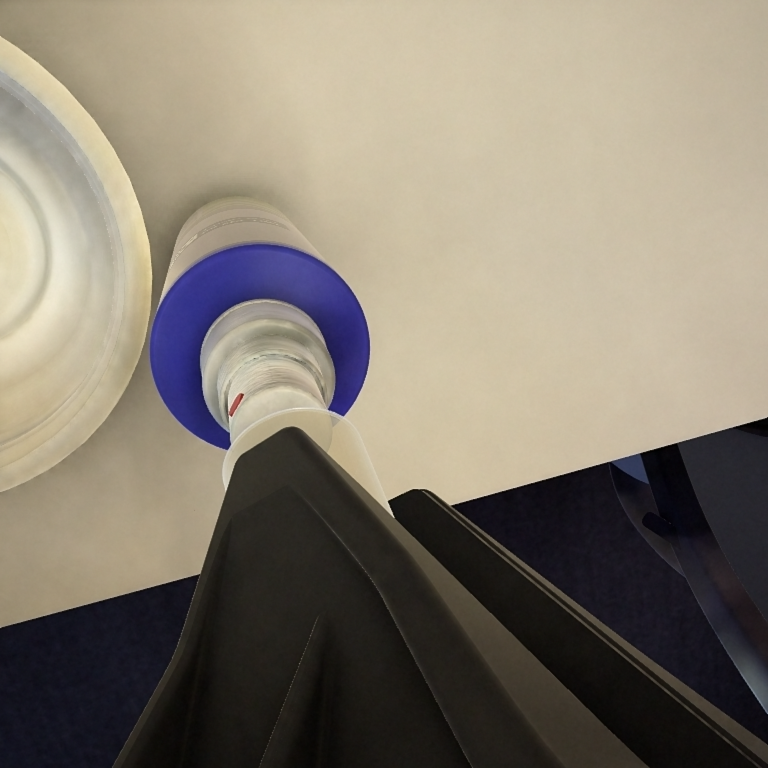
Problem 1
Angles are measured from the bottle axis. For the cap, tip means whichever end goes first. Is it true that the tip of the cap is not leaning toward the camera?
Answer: No

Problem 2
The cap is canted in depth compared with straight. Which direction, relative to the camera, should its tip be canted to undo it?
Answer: Away from the camera

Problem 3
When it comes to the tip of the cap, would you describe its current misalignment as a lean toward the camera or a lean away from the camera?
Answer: Toward

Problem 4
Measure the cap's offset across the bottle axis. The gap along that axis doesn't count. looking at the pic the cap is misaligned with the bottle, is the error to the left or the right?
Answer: to the right

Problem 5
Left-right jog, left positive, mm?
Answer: 0.7 mm
